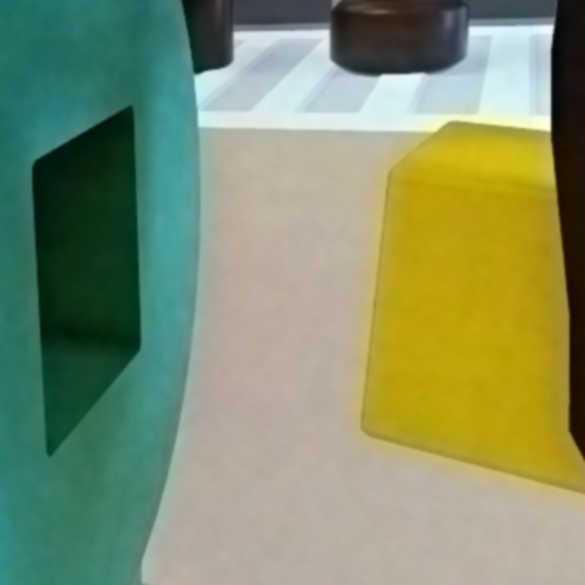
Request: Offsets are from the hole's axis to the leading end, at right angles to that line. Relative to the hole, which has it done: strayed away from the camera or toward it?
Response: away
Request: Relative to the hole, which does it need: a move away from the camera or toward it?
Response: toward
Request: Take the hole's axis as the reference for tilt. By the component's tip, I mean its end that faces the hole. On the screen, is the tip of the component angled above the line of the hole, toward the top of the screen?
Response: Yes
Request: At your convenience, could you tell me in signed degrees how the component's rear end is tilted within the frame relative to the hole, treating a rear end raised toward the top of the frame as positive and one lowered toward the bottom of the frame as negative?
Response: -6°
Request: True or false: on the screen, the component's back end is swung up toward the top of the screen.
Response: False
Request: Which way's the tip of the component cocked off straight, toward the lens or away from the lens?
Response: Away
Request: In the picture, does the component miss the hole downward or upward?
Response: It misses upward in the picture.
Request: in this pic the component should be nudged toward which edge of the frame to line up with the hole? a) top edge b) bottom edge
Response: b
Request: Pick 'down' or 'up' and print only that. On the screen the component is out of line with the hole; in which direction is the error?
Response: up
